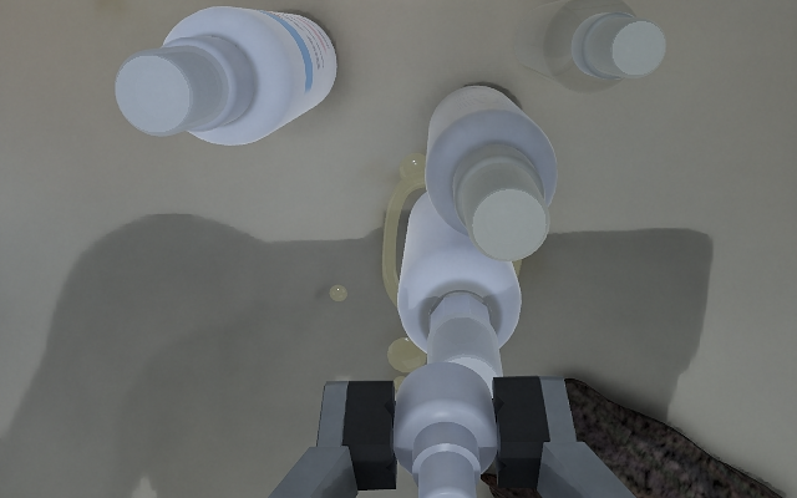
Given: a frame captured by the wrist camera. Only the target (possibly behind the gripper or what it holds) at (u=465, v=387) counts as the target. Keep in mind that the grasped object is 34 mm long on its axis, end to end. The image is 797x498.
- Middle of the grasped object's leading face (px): x=443, y=404
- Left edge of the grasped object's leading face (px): x=395, y=405
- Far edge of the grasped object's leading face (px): x=445, y=444
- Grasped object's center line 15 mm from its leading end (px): x=445, y=445
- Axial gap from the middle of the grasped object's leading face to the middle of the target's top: 1.9 mm
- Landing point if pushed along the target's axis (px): x=443, y=399
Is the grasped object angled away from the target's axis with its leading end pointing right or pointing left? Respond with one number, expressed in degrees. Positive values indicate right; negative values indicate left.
-1
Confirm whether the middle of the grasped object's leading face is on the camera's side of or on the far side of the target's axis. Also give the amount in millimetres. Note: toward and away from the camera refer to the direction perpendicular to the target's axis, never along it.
2.9 mm to the far side
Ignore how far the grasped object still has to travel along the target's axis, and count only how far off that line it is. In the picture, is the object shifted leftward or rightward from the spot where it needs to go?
It's shifted leftward.
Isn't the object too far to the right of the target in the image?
No
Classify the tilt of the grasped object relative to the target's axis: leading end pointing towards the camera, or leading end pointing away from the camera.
Towards
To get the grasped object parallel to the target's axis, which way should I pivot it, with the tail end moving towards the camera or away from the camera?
Towards
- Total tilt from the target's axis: 3°
